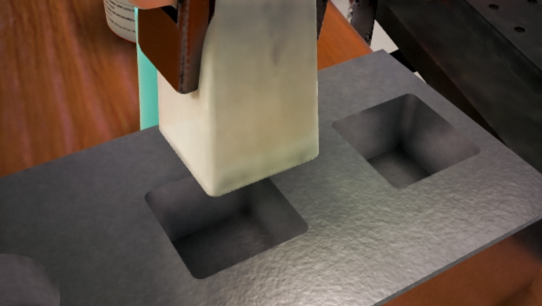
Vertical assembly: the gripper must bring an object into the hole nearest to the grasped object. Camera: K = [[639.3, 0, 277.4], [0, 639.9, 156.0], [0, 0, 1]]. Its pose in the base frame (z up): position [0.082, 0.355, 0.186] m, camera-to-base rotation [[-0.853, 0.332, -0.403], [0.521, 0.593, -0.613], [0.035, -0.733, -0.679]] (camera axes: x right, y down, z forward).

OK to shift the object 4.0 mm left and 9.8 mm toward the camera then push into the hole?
Yes. It's already straight, so go ahead.
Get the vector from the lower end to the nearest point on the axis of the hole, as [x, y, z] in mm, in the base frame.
[8.1, 6.8, 0.0]
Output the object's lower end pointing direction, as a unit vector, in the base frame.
[0.01, 0.04, -1.00]
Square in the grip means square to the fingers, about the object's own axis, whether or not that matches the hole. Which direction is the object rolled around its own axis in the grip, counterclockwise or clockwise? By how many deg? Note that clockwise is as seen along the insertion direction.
7° clockwise
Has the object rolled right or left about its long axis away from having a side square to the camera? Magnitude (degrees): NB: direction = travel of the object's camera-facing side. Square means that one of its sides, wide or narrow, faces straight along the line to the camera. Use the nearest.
28° right
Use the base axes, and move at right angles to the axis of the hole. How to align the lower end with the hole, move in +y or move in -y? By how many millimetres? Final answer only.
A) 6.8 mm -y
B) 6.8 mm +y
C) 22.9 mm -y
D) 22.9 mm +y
B
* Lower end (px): (237, 143)
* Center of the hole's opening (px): (225, 211)
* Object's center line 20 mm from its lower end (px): (236, 85)
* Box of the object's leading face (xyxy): [156, 94, 321, 201]
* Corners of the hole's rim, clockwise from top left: (141, 194), (248, 153), (312, 229), (196, 282)
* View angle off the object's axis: 50°
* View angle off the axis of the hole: 42°
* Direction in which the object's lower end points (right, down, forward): [-0.02, 0.76, 0.65]
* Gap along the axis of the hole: 18.3 mm
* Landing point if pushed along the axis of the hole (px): (237, 187)
